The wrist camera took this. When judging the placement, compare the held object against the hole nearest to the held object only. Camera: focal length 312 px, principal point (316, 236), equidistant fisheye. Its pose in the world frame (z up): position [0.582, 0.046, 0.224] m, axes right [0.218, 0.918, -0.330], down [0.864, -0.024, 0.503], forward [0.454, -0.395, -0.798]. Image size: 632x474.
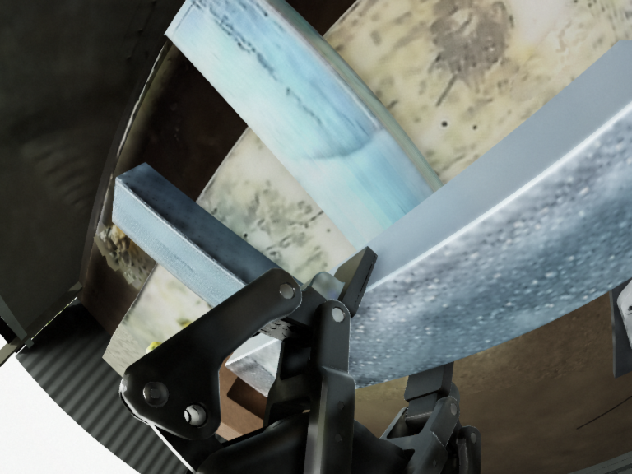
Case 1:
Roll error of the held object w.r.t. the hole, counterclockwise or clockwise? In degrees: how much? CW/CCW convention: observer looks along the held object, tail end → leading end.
1° clockwise
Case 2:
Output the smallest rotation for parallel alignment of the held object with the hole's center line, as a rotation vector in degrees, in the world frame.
[-4, -4, 5]
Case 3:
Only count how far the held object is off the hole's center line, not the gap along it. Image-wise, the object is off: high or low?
High
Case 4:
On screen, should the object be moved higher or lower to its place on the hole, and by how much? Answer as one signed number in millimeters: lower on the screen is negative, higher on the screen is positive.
-16 mm
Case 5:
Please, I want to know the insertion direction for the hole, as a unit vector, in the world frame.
[0.68, -0.73, 0.00]
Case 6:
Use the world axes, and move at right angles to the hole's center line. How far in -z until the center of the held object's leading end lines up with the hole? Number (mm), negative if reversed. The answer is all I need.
-10
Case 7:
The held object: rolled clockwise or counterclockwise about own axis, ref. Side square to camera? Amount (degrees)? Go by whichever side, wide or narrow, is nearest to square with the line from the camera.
32° counterclockwise
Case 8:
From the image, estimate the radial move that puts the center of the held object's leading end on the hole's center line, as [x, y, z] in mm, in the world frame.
[12.4, 11.5, 10.1]
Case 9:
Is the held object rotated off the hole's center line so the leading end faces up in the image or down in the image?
up
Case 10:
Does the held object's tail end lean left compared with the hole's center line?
no
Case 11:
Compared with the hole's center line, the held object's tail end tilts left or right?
right
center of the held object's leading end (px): (265, 362)
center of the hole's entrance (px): (265, 390)
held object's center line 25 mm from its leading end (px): (280, 356)
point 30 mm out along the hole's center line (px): (280, 382)
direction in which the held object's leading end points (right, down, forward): [-0.56, 0.50, 0.66]
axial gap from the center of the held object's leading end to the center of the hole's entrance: 26 mm
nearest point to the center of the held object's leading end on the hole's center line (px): (277, 383)
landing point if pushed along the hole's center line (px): (254, 371)
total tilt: 8°
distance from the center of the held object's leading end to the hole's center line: 20 mm
